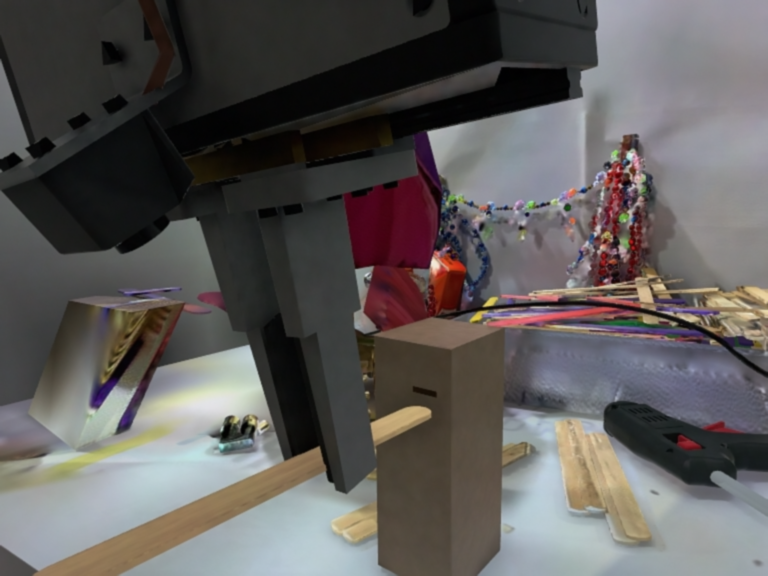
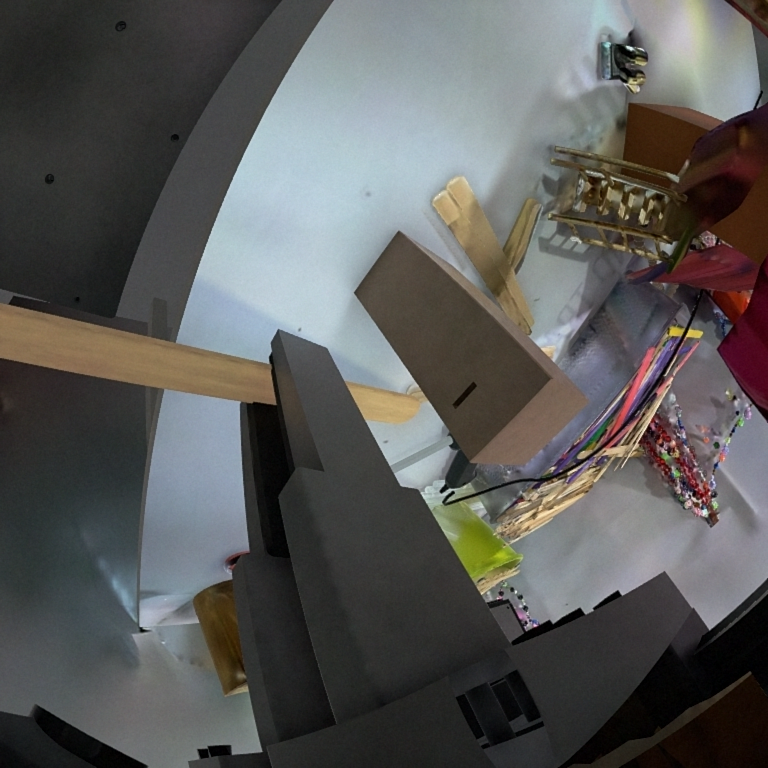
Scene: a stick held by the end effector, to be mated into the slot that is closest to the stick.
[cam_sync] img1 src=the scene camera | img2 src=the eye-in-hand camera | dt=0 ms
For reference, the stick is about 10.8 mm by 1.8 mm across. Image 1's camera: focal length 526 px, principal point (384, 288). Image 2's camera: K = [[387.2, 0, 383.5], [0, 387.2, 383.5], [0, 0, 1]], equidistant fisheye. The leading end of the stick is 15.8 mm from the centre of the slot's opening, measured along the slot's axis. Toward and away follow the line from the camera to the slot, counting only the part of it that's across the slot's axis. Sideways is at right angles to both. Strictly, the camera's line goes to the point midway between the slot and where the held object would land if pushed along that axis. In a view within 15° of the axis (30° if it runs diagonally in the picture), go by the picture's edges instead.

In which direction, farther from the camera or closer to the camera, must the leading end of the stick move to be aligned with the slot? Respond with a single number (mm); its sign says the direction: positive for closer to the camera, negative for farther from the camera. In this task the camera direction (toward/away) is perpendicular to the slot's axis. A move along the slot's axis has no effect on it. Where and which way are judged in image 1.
-9.4
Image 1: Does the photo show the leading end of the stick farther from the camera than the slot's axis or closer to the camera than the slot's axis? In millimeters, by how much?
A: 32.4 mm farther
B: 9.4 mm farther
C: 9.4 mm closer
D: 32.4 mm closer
C
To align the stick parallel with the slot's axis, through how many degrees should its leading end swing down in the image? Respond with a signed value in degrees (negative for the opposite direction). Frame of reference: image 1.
-2
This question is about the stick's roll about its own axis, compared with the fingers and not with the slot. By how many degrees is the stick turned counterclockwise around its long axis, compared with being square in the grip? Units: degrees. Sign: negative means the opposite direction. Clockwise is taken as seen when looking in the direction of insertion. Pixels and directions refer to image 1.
-3
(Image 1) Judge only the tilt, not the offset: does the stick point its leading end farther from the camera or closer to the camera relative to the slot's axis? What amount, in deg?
Farther, 1°
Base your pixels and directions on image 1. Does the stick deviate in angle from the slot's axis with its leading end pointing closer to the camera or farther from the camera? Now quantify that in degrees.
Farther, 1°
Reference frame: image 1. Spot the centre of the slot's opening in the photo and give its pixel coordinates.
(424, 391)
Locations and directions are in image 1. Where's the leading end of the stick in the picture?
(424, 409)
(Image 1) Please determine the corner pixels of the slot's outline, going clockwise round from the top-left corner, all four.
(412, 385), (436, 391), (436, 397), (412, 391)
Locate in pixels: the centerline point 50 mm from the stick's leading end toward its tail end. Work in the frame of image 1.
(324, 456)
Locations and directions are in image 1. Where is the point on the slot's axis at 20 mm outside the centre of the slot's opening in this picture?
(393, 406)
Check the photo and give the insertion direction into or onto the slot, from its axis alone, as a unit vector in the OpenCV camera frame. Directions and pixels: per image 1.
[0.63, -0.12, 0.77]
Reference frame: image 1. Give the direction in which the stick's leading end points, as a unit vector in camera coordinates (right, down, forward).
[0.63, -0.09, 0.77]
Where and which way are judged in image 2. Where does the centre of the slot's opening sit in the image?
(464, 395)
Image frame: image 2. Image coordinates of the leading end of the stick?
(415, 412)
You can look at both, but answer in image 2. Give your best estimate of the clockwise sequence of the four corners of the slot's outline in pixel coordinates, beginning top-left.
(473, 381), (477, 385), (455, 409), (452, 404)
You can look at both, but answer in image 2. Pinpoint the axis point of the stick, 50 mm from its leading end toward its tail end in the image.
(279, 387)
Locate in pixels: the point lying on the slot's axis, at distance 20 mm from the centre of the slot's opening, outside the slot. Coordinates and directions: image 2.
(428, 384)
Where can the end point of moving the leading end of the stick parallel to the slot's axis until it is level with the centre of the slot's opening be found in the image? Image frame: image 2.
(444, 418)
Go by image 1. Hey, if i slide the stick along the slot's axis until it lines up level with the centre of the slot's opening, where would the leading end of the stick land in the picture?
(448, 396)
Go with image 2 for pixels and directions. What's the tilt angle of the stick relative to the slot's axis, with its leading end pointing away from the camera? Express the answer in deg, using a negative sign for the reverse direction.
2
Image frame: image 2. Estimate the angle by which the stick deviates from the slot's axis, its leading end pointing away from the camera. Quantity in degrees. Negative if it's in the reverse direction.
2
